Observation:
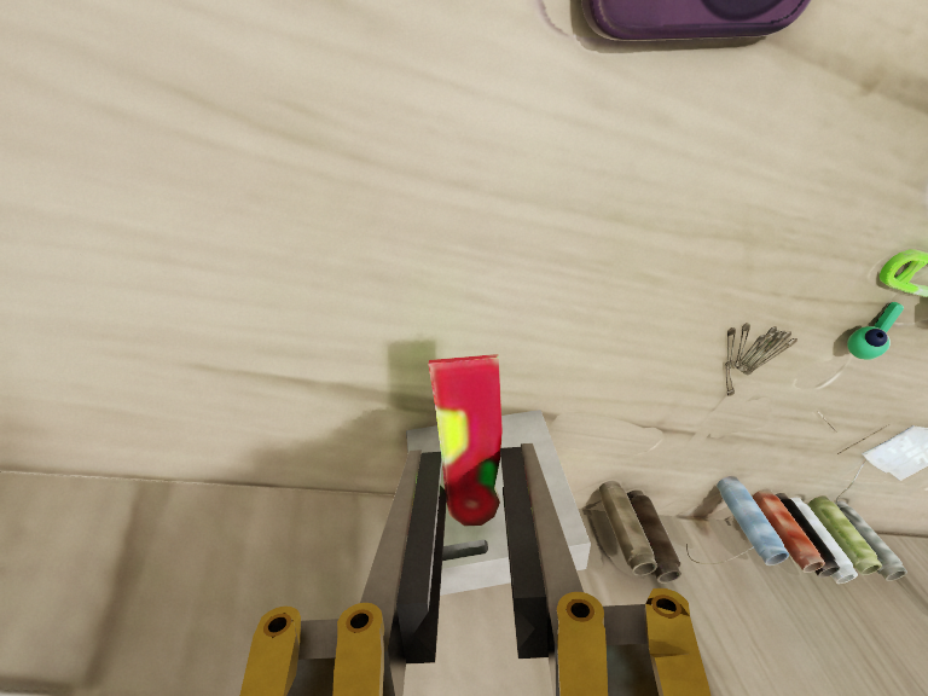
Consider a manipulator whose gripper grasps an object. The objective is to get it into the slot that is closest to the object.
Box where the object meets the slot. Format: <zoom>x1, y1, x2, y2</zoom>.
<zoom>360, 310, 680, 630</zoom>
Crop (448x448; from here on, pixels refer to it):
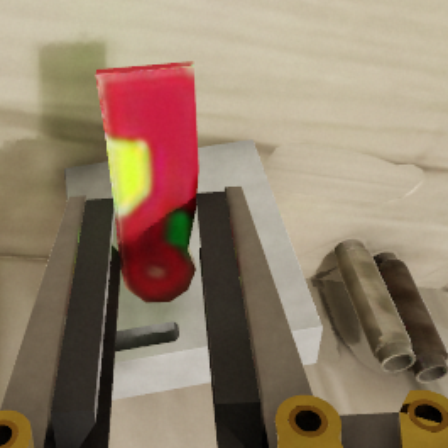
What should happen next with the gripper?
Swing the object's back end 15° towards the camera, pivoting on its leading end. Shift the object 6.2 mm left and 3.3 mm away from the camera. Then push it straight in.
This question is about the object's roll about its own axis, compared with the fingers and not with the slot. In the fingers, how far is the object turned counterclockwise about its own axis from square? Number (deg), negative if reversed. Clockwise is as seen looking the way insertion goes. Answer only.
+6
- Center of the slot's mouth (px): [142, 336]
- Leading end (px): [160, 299]
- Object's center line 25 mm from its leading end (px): [155, 226]
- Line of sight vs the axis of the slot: 29°
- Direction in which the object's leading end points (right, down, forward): [0.07, 0.91, 0.41]
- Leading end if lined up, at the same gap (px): [137, 291]
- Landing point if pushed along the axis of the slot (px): [164, 344]
